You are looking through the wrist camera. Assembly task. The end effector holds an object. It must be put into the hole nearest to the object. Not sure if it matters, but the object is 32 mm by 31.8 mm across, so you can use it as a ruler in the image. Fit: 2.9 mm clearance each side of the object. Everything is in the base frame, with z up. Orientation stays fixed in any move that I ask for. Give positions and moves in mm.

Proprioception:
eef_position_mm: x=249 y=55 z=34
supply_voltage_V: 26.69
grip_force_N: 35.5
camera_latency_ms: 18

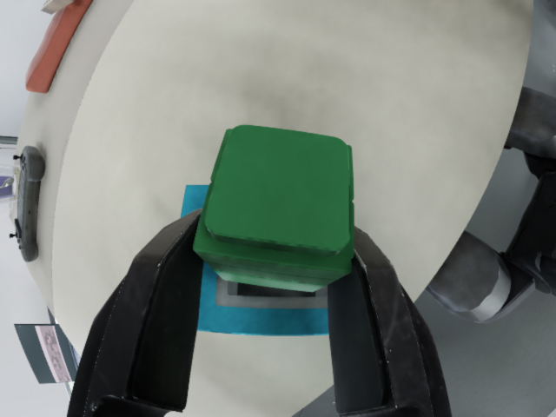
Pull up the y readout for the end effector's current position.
55
